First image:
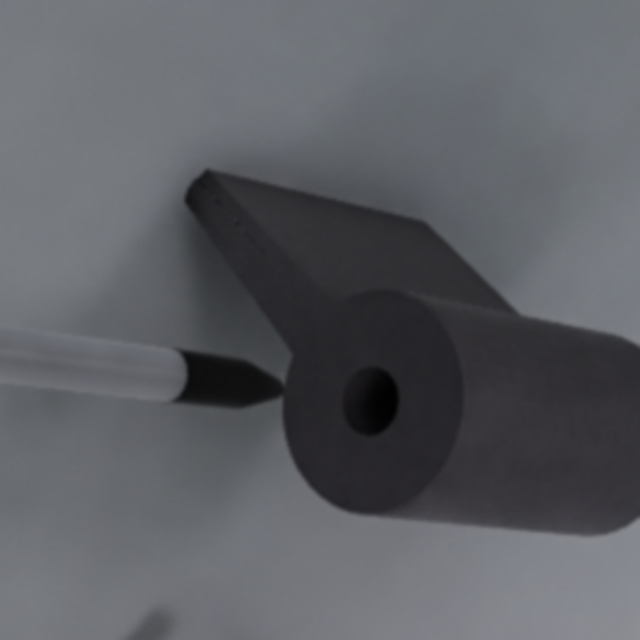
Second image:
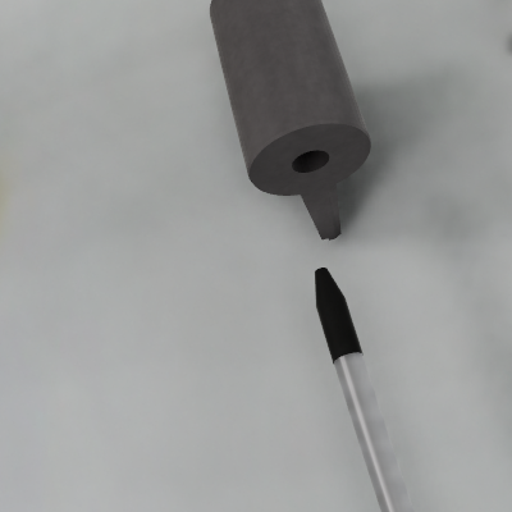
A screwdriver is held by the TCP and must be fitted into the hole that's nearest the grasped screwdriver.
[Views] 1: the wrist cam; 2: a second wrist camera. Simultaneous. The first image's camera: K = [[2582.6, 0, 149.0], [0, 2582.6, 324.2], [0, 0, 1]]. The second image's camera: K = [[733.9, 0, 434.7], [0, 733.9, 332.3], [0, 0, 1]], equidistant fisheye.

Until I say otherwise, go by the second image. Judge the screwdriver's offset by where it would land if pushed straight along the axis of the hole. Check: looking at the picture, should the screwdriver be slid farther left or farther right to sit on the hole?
Farther right

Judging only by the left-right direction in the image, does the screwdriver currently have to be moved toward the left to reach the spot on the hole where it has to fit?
No

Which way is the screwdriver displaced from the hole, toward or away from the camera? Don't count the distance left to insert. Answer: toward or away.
toward

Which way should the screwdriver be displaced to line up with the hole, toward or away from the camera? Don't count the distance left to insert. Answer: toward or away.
away
